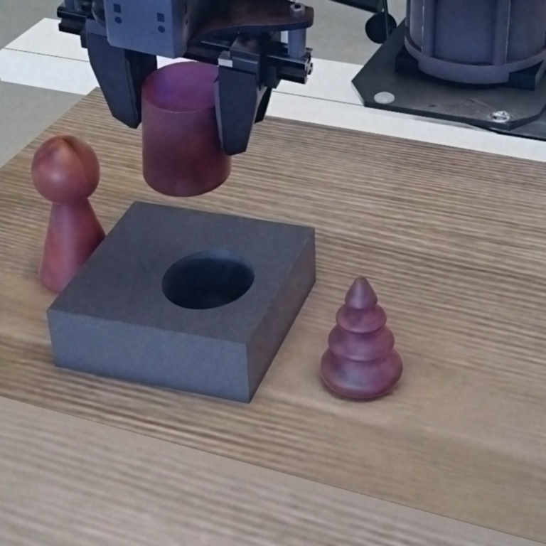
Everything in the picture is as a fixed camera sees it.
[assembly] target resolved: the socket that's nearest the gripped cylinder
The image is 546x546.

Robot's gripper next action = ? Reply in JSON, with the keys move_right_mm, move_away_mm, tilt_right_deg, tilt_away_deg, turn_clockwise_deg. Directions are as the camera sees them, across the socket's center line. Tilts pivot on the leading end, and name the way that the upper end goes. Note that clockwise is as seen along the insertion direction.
{"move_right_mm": 5.3, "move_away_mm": 0.6, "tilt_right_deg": -5, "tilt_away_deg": 3, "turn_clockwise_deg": 0}
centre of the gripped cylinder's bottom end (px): [187, 170]
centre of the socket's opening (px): [208, 278]
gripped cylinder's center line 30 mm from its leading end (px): [188, 106]
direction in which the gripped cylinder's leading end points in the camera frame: [-0.05, 0.79, 0.60]
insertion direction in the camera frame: [0.03, 0.83, 0.56]
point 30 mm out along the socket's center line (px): [203, 219]
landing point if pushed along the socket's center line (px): [196, 280]
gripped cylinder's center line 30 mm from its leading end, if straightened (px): [182, 104]
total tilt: 6°
